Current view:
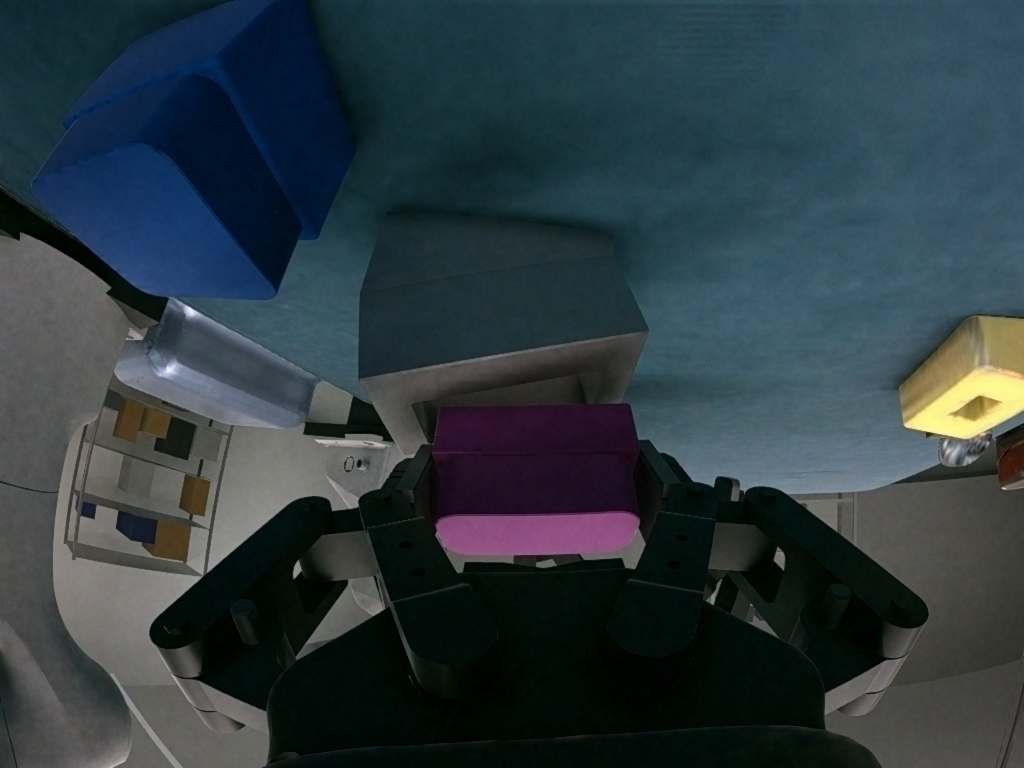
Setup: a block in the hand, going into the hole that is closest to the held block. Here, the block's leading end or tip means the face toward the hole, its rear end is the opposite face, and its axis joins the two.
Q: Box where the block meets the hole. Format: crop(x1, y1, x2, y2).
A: crop(330, 220, 760, 650)
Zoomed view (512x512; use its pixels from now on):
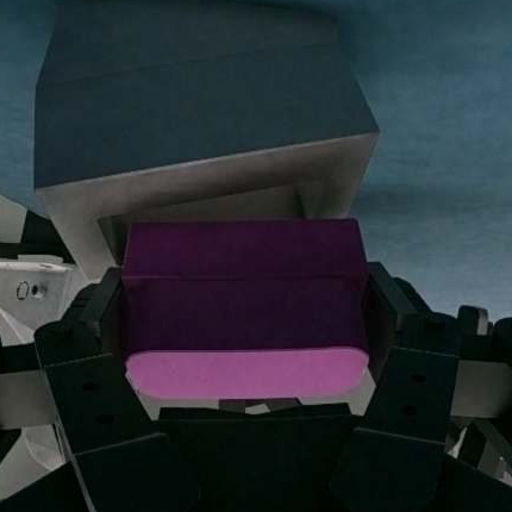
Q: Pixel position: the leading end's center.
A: (244, 255)
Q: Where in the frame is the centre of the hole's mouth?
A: (214, 226)
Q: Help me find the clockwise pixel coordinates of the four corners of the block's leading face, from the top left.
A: (129, 221), (358, 217), (342, 283), (144, 287)
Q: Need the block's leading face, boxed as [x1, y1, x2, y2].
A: [129, 217, 358, 287]
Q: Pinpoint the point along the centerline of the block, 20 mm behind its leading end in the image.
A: (246, 314)
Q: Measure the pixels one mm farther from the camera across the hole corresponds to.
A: 1.6
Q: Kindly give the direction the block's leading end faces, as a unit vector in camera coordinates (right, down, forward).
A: [0.01, -0.71, 0.71]
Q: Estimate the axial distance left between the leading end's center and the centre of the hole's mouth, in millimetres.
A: 10
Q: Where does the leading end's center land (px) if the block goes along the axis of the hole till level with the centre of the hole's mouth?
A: (236, 224)
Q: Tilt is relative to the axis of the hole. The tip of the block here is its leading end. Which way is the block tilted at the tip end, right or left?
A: Right
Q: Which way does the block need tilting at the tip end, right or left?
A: Left
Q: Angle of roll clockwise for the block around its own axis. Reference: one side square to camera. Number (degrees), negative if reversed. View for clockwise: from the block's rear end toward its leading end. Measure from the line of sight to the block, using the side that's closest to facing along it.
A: +1
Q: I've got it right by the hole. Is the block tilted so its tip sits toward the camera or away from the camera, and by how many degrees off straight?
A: Tip away from the camera, 15°
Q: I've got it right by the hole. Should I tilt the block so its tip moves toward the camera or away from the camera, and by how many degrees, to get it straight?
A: Tip toward the camera, 15°
